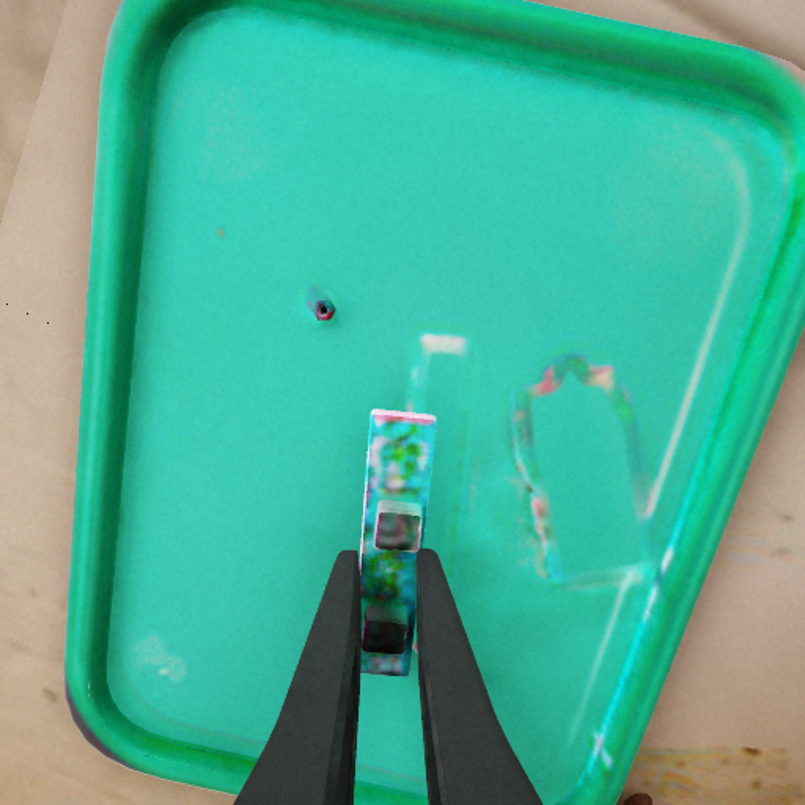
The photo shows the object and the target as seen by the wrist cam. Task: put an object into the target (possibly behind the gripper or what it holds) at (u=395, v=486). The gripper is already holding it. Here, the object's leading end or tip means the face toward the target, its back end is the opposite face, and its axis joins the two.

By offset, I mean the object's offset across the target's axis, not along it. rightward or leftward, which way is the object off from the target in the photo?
rightward
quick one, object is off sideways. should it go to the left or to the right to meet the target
to the left
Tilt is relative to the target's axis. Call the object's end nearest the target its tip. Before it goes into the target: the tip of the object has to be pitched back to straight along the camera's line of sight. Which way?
Away from the lens
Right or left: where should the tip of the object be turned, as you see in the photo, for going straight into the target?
right
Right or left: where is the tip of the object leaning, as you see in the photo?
left
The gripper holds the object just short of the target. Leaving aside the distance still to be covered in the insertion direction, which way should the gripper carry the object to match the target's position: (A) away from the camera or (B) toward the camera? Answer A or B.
B
